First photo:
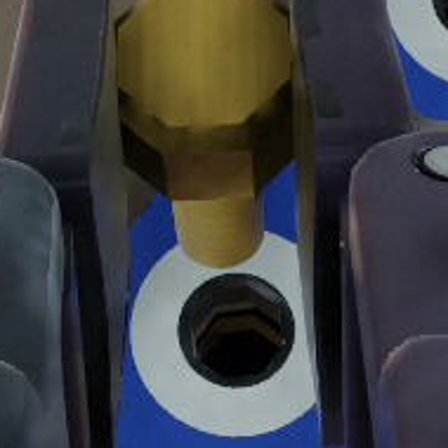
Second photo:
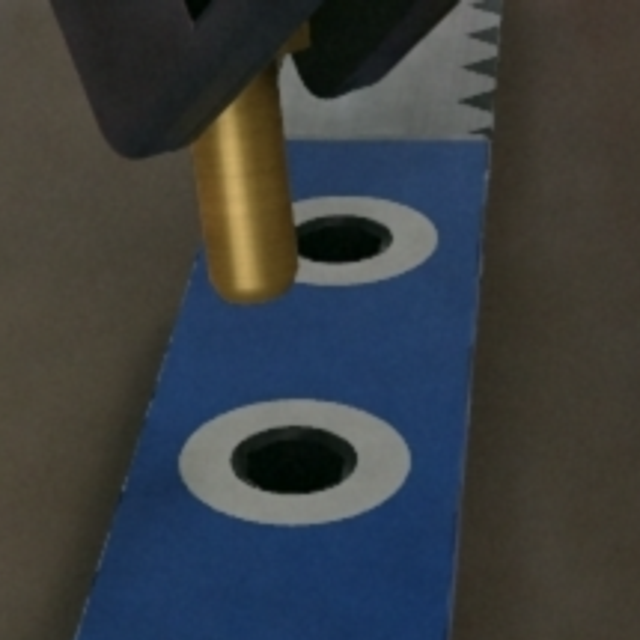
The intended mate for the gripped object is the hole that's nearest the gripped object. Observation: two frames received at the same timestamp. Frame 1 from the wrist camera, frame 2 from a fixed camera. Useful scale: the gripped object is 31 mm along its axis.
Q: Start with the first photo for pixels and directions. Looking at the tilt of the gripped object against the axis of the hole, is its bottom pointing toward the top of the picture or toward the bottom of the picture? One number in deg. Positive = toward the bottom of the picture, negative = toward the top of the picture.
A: 12

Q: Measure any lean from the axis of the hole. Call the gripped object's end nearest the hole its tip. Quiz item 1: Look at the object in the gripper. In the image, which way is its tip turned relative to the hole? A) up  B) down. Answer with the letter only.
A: B

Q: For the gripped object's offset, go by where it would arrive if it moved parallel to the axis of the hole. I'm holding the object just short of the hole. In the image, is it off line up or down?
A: up

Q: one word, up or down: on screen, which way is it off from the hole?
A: up
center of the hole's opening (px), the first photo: (235, 329)
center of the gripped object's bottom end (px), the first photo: (221, 239)
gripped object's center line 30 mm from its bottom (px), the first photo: (203, 57)
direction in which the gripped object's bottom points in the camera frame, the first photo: [0.10, 0.52, 0.85]
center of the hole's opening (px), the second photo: (292, 459)
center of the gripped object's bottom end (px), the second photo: (256, 293)
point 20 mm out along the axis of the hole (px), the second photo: (293, 266)
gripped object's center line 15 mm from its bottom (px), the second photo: (236, 128)
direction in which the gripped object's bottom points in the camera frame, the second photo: [0.19, 0.89, 0.42]
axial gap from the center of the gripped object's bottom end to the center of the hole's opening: 15.2 mm
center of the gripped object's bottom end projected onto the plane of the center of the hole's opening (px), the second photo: (258, 436)
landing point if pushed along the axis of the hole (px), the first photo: (228, 279)

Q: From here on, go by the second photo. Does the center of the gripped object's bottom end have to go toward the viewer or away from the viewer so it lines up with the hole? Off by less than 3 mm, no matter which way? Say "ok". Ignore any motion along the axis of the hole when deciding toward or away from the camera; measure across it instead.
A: toward

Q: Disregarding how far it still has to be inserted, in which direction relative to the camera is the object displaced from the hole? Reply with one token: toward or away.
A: away

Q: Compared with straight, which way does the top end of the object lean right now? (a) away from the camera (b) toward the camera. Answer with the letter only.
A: a

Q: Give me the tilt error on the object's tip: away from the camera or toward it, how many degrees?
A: Toward the camera, 11°
